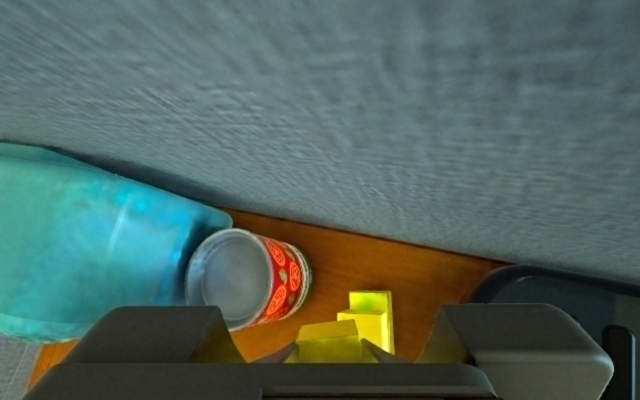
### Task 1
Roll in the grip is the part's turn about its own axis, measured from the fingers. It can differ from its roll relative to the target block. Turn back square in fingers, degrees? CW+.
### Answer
+6°
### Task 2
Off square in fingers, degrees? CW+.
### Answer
-6°
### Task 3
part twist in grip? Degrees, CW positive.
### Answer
-6°
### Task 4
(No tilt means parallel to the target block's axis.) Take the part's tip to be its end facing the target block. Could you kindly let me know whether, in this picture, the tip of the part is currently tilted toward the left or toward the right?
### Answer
The tip is tilted toward the left.
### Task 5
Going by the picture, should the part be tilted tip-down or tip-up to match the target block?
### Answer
tip-down
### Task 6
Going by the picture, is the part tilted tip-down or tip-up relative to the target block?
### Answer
tip-up
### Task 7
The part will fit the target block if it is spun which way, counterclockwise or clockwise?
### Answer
clockwise
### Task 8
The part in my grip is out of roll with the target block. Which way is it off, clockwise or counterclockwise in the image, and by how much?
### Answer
Counterclockwise, by 6°.
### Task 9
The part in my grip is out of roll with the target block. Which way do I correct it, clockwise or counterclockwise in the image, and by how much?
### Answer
Clockwise, by 6°.
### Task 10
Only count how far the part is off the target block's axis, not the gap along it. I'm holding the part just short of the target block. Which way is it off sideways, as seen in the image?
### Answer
Left.
